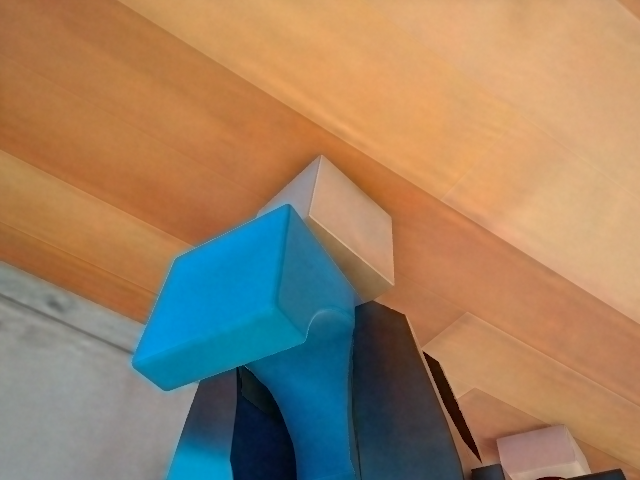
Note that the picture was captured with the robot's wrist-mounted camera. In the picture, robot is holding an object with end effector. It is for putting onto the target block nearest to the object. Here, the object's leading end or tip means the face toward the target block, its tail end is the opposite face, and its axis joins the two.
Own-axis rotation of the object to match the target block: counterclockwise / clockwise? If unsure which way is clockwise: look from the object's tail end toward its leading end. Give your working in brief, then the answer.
Across its leading end, its midline runs from (255,336) to (361,296)
Matched to the target block, that would run from (266,345) to (350,286)
So it's rolled about 16° clockwise
=> counterclockwise
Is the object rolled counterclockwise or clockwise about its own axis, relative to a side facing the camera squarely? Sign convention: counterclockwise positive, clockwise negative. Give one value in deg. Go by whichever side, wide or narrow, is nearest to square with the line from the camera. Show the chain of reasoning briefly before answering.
Across its leading end, its midline runs from (255,336) to (361,296)
Square to the camera, that would run from (243,312) to (368,322)
So it's rolled about 35° counterclockwise
=> 35
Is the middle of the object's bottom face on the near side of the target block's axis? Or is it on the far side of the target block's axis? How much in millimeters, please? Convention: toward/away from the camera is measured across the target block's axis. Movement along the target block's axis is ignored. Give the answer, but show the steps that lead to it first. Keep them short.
Leading end at (305,317), target block at (312,282)
Gap along the axis ≈ 9.2 mm
Pushed straight on, it lands at (310,290)
Its miss has a component of 8.2 px to the far side
Scale that way ≈ 2.87 px/mm
Offset = 8.2 / 2.87 = 2.9 mm
=> far side, 2.9 mm
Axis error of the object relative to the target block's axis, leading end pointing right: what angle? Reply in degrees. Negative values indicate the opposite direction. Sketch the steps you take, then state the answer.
Leading end at (305,317)
20 mm back along its center line: (299,391)
If it were straight, that would be at (293,390)
The difference has a component of 5.9 px right
At about 4.92 px/mm, that's 5.9 / 4.92 = 1.2 mm
Its tail end leans asin(1.2 / 20) = 3° that way, so its leading end points left
=> -3
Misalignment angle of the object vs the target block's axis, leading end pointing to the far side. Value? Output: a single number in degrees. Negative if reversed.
0
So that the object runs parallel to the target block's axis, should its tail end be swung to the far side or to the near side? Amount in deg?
0°
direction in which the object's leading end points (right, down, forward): [0.04, -0.62, 0.79]
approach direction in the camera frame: [0.10, -0.61, 0.79]
